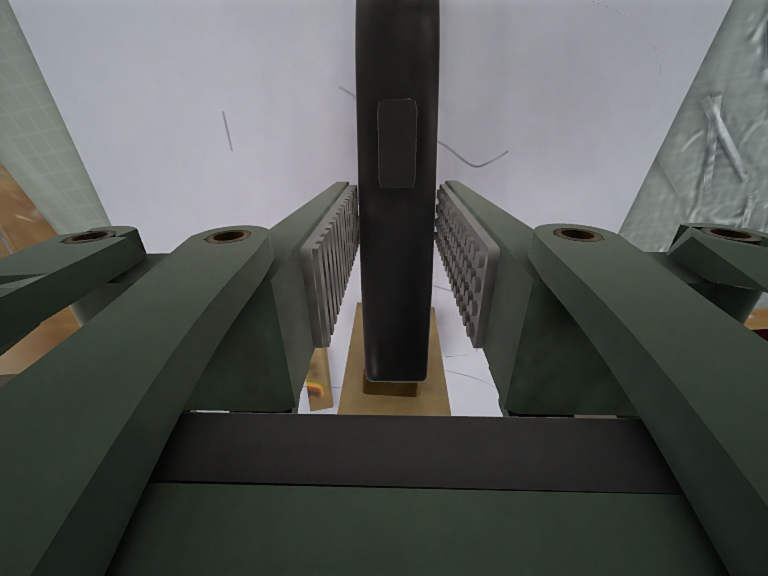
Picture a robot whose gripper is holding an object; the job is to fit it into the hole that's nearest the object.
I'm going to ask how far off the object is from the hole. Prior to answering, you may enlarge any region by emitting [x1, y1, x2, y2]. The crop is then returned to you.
[170, 140, 520, 490]
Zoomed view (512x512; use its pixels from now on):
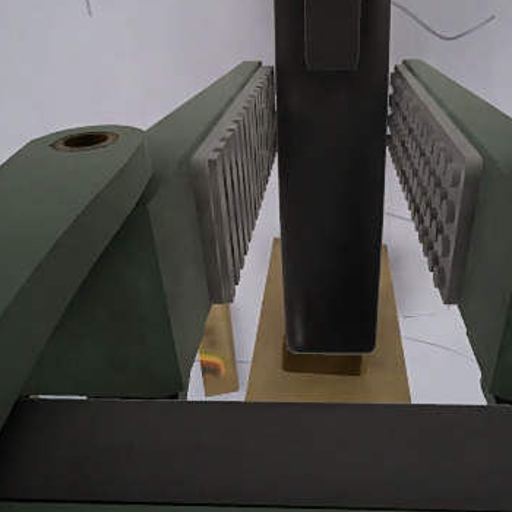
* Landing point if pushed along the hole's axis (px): (328, 356)
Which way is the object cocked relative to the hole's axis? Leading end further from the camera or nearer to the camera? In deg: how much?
Nearer, 7 degrees
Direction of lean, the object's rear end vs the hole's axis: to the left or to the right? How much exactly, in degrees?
Left, 4 degrees
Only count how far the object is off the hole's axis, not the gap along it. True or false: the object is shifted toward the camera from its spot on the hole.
True
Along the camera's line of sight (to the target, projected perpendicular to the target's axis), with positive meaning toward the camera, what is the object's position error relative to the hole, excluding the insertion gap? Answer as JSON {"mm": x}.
{"mm": 1.5}
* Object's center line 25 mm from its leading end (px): (330, 275)
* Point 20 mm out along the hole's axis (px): (327, 311)
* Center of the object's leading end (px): (330, 338)
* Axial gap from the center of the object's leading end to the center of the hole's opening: 9.5 mm
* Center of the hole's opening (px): (323, 352)
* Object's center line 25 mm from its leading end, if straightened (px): (336, 281)
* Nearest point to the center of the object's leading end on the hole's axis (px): (325, 334)
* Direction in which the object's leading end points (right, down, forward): [0.02, 0.89, 0.45]
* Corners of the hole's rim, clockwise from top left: (283, 331), (364, 335), (368, 376), (278, 371)
